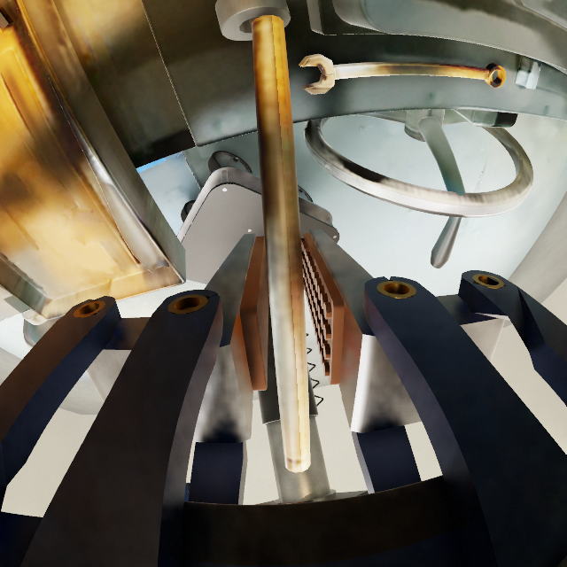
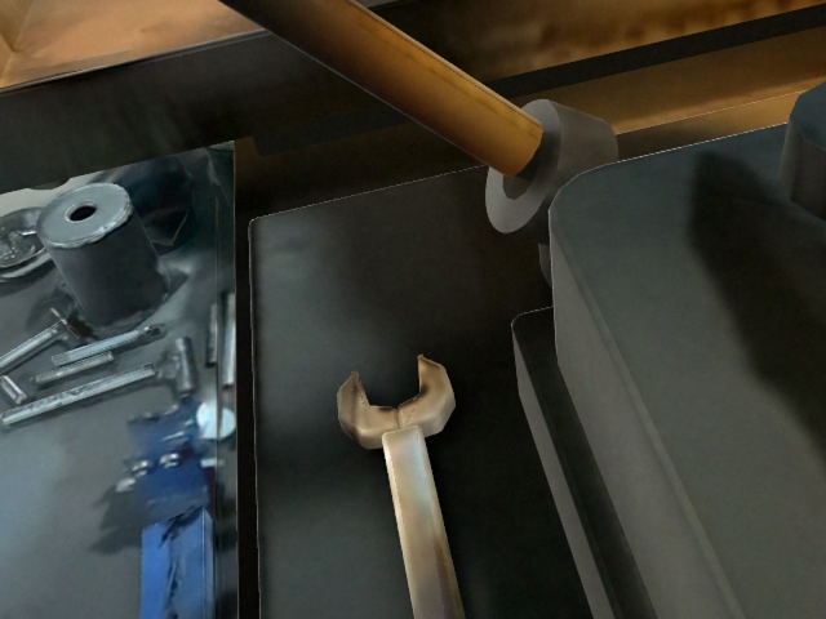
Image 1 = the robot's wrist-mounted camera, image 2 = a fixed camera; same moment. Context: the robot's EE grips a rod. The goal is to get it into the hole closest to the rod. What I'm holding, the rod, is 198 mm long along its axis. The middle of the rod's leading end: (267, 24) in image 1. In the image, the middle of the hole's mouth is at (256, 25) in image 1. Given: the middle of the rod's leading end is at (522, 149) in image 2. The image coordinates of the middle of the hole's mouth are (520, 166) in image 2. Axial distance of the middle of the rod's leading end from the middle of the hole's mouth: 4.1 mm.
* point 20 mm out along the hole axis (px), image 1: (266, 62)
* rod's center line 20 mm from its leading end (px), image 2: (443, 99)
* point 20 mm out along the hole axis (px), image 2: (438, 140)
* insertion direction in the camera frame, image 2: [0.90, 0.19, 0.40]
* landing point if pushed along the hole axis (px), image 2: (539, 154)
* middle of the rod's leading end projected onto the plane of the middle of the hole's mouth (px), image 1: (265, 17)
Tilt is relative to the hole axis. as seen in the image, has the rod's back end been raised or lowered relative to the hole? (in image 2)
it's been raised.
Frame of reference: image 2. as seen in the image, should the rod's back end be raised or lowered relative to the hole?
it should be lowered.
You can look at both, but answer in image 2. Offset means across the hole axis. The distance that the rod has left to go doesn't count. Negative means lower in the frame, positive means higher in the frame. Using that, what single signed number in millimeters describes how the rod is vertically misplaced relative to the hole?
+3 mm
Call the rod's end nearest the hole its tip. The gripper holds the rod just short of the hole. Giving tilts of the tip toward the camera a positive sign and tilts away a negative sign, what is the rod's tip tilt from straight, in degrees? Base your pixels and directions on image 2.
+5°
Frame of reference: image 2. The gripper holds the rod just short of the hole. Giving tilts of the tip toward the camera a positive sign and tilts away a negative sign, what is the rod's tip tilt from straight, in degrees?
+5°
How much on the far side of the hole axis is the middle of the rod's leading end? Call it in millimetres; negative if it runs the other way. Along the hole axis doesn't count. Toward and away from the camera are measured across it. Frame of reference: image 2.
-6
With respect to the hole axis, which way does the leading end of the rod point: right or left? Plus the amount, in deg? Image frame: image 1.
9° right
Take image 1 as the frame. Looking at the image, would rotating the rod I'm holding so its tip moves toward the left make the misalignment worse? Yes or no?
No
